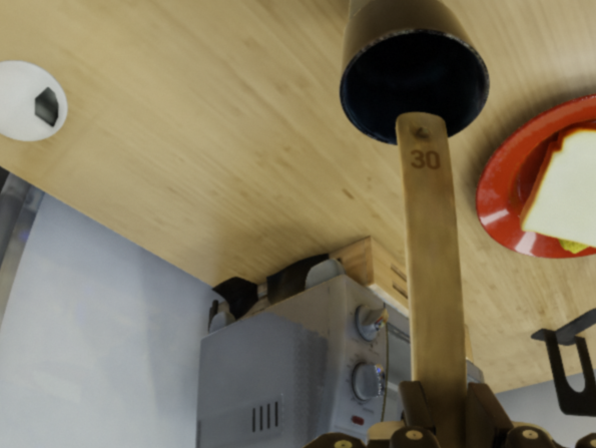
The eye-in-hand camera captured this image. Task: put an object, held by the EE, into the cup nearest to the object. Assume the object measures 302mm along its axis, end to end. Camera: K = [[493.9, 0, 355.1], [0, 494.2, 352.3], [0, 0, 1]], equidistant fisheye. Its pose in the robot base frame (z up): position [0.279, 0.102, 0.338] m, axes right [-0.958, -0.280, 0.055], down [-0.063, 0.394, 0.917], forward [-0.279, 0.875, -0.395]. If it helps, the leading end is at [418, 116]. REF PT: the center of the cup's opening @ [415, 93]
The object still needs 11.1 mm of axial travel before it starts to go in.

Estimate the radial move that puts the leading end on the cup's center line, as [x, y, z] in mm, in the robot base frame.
[2.6, -6.5, 0.0]

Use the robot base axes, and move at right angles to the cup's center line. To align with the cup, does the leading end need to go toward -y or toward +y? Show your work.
Move to the right ≈ 1.2 mm, along [-0.86, -0.52, 0.00]
Move away from the viewer ≈ -6.9 mm, along [-0.52, 0.86, 0.00]
y: 1.2 × -0.52 + -6.9 × 0.86 = -6.6 mm
So: -y

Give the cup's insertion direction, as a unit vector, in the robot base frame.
[0.00, 0.00, -1.00]

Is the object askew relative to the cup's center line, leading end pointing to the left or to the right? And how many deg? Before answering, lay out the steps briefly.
Leading end at [418, 116]
50 mm back along its center line: [425, 193]
If it were straight, that would be at [433, 188]
The difference has a component of 8.9 px to the left
At about 2.25 px/mm, that's 8.9 / 2.25 = 4.0 mm
Its rear end leans asin(4.0 / 50) = 5° that way, so its leading end points to the right
So: Right, 5°

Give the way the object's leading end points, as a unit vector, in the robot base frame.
[-0.04, -0.08, -1.00]

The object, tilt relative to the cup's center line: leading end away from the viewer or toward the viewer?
Toward

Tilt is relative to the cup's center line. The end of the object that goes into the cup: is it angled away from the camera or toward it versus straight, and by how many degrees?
Toward the camera, 3°

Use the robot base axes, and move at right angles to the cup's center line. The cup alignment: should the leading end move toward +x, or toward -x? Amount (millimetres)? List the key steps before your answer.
Move to the right ≈ 1.2 mm, along [-0.86, -0.52, 0.00]
Move away from the viewer ≈ -6.9 mm, along [-0.52, 0.86, 0.00]
x: 1.2 × -0.86 + -6.9 × -0.52 = 2.6 mm
So: +x, 2.6 mm

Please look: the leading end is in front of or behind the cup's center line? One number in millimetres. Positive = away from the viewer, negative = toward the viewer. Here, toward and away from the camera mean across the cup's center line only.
6.9

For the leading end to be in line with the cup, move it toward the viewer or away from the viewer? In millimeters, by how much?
Toward, 6.9 mm

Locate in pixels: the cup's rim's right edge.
[486, 81]

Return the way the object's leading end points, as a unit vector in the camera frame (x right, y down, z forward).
[0.01, -0.94, 0.33]

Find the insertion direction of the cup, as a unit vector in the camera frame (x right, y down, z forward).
[-0.05, -0.92, 0.40]

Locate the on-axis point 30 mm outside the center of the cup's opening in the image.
[424, 130]

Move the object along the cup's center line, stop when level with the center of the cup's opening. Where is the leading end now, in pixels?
[415, 103]

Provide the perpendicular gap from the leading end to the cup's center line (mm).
7.0 mm
